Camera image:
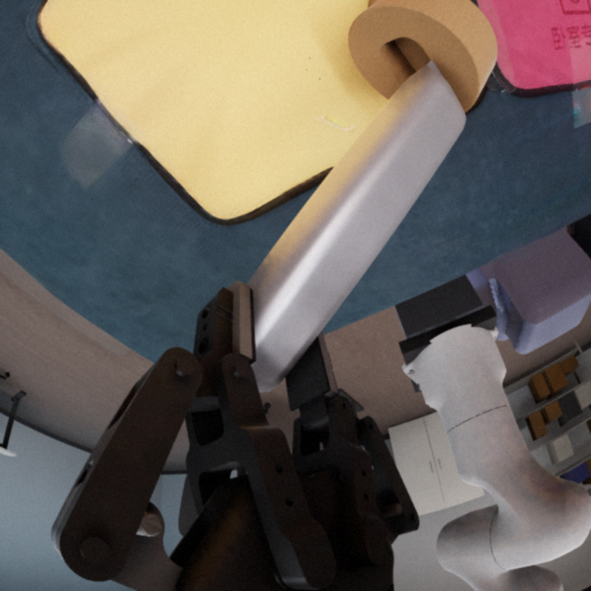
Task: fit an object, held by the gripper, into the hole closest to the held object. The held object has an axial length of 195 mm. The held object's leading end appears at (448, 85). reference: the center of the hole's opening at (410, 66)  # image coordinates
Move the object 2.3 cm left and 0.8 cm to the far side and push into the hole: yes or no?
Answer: No. Swing the object's tail end 3 deg to the near side, pivoting on its leading end. Then make that move, and slide it straight in.
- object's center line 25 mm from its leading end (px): (428, 112)
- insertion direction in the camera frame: [0.56, -0.83, -0.05]
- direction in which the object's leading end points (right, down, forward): [0.59, -0.80, -0.10]
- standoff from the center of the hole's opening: 0.3 cm
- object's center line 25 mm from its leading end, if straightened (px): (431, 112)
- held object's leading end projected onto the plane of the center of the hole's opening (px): (450, 82)
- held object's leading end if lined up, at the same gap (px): (408, 69)
